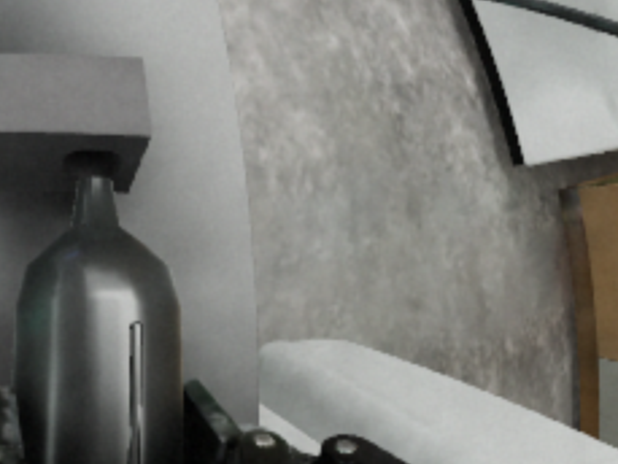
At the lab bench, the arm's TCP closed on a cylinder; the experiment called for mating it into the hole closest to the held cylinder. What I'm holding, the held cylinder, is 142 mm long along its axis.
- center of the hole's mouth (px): [92, 164]
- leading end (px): [94, 182]
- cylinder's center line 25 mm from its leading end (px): [96, 267]
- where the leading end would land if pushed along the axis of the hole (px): [93, 164]
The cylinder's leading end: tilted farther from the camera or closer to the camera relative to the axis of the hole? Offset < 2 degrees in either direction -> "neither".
closer
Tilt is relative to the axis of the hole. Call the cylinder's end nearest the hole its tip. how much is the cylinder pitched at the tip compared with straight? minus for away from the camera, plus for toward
+8.5°
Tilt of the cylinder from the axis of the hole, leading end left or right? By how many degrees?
1.2 degrees right
